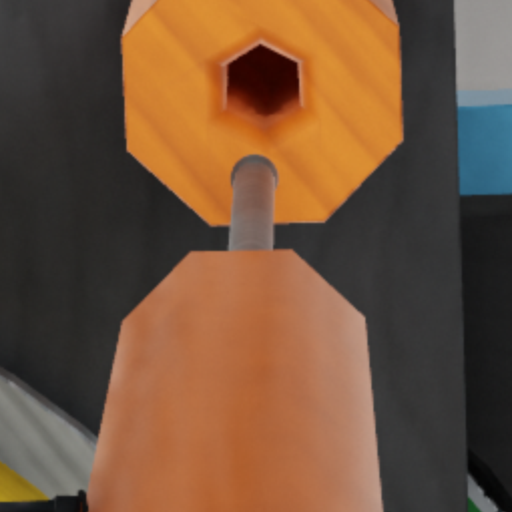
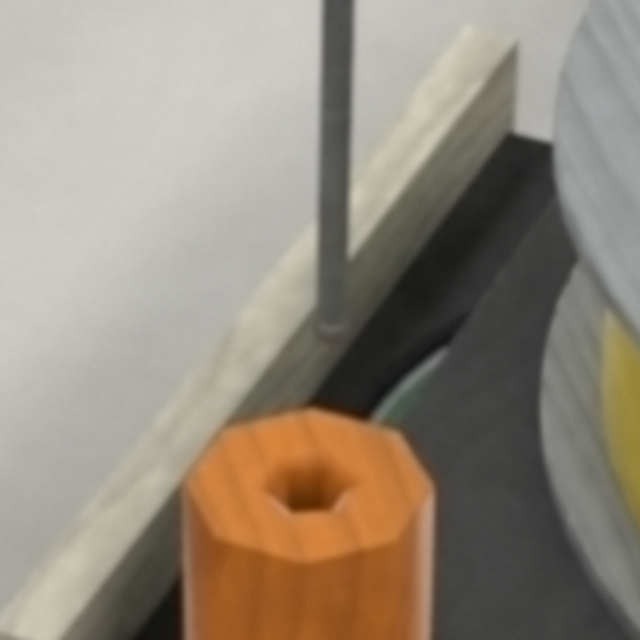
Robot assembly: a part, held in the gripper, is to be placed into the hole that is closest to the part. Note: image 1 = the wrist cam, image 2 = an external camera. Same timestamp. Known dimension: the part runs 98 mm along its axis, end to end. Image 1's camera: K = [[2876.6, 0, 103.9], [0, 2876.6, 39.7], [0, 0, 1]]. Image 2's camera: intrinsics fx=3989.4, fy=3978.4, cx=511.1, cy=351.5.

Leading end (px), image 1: (254, 172)
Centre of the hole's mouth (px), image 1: (262, 89)
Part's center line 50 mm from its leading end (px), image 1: (244, 373)
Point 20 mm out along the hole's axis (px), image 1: (262, 142)
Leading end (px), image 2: (330, 341)
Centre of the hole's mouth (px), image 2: (308, 483)
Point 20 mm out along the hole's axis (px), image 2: (308, 312)
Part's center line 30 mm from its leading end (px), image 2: (337, 69)
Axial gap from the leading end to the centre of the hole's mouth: 14.6 mm
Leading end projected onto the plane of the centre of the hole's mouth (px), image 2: (329, 464)
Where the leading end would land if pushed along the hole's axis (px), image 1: (255, 132)
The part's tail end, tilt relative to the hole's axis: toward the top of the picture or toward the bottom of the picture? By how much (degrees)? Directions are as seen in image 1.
Down, 1 degree
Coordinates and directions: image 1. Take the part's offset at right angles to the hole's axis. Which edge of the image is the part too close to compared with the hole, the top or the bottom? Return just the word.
bottom
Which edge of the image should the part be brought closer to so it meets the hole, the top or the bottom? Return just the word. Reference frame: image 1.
top
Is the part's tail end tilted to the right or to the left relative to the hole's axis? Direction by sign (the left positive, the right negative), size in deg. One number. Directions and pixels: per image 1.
1
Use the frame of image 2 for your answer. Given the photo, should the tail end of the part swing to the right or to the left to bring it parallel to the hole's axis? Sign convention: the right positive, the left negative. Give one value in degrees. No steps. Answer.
-1
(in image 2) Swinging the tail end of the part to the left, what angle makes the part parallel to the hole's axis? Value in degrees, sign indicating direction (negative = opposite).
1
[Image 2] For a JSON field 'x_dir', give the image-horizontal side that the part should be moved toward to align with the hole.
left
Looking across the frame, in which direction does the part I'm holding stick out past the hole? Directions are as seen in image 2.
To the right.
